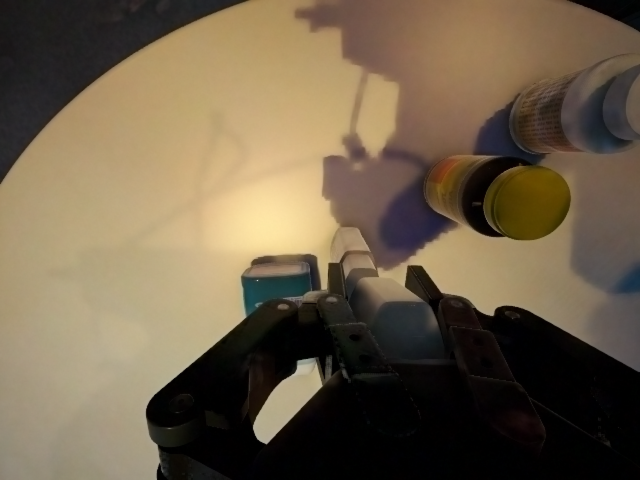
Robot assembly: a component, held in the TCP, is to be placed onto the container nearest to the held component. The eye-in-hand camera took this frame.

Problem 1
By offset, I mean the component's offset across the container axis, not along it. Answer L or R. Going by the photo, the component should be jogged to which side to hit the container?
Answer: L

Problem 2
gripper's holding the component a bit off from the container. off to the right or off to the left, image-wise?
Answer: to the right

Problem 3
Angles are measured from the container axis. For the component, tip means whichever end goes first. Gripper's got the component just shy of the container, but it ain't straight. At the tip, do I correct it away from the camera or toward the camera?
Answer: Toward

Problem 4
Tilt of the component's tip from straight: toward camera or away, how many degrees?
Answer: Away, 10°

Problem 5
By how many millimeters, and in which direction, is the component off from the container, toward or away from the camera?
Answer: 5 mm toward the camera

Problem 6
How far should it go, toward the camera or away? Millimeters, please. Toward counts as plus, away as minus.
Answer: -5 mm

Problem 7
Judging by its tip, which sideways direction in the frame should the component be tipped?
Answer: Right

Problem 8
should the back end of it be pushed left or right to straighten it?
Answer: left
